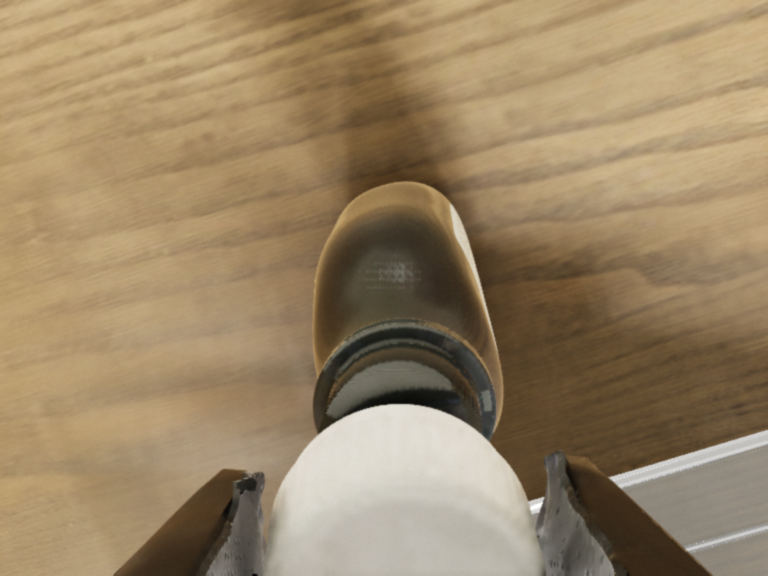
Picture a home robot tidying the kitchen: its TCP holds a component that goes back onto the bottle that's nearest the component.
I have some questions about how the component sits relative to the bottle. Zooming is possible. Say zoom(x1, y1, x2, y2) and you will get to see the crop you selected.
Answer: zoom(280, 176, 680, 576)
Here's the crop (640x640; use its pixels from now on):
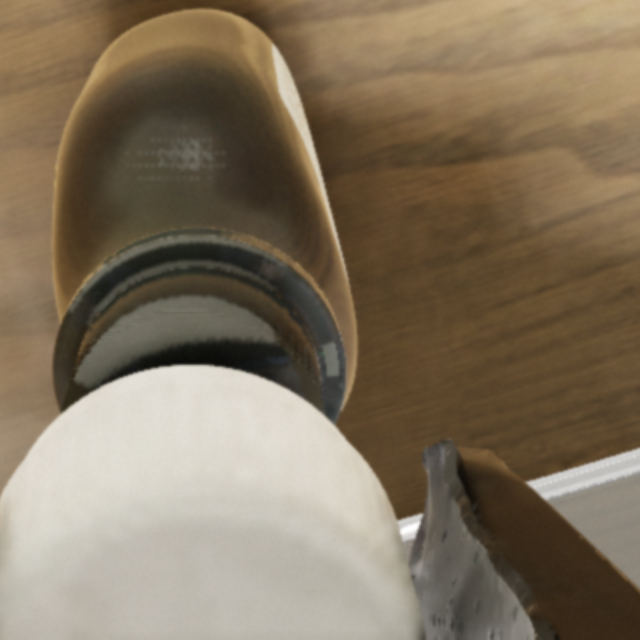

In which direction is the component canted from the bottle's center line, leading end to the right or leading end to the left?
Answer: Left

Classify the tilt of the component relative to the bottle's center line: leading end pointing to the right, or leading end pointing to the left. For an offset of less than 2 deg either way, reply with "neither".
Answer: Left

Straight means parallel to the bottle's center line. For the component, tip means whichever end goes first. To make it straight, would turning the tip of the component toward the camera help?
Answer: Yes

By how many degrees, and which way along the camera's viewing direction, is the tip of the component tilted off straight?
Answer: 3° away from the camera

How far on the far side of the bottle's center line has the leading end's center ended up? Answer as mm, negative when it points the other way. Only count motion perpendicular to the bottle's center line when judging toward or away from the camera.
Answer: 0

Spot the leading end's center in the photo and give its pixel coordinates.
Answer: (191, 538)

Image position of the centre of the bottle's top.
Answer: (192, 442)

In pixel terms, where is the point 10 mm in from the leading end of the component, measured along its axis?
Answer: (195, 606)

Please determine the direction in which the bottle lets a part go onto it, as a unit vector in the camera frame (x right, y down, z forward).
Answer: [0.06, -0.26, 0.97]

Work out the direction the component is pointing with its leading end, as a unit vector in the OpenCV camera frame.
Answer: [-0.01, -0.21, 0.98]

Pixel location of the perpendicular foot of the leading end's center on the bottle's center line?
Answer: (184, 532)

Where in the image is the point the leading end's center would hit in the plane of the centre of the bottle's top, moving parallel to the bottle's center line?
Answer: (198, 448)
